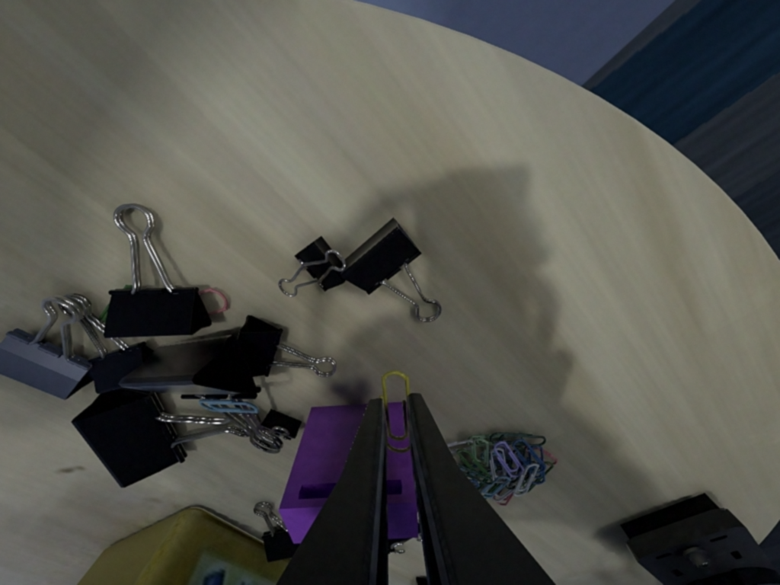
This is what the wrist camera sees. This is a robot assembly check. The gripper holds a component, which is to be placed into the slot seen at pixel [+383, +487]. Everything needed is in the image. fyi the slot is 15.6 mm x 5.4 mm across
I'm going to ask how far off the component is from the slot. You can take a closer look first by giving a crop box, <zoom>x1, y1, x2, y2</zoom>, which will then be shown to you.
<zoom>320, 360, 470, 510</zoom>
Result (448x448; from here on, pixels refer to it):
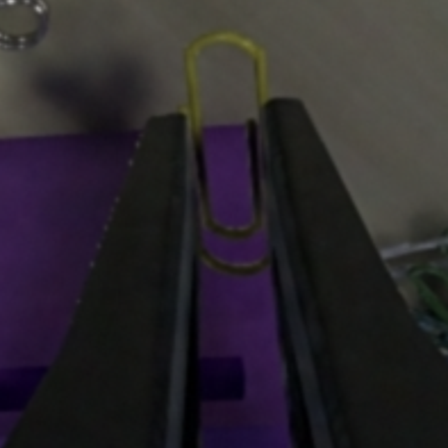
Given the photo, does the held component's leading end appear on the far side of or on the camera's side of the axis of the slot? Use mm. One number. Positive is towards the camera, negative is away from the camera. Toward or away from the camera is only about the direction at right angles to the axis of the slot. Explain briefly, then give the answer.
Leading end at [237, 273], slot at [189, 379]
Gap along the axis ≈ 12.4 mm
Pushed straight in, it lands at [241, 328]
Its miss has a component of 42.3 px away from the camera
Scale that way ≈ 7.64 px/mm
Offset = 42.3 / 7.64 = 5.5 mm
So: -5.5
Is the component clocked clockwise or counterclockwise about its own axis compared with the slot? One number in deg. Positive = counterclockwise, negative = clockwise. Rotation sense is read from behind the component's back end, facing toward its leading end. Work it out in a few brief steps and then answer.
Across its leading end, its midline runs from [210, 271] to [264, 276]
Matched to the slot, that would run from [209, 275] to [264, 272]
So it's rolled about 9° clockwise
So: -9
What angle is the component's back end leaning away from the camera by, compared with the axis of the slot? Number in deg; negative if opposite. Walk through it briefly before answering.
If it were straight, the component would be seen about 33° from end-on
It's seen about 36° from end-on
Its back end leans 36 - 33 = 3° away from the camera, so its leading end points towards the camera
So: 3
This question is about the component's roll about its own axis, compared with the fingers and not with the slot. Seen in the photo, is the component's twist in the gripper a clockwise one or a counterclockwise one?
It's a clockwise twist.
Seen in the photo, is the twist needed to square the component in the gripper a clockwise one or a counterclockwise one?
It's a counterclockwise twist.
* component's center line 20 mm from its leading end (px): [227, 166]
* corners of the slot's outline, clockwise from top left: [134, 361], [245, 355], [247, 399], [131, 405]
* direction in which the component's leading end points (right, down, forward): [0.07, 0.92, 0.38]
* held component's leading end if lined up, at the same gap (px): [181, 324]
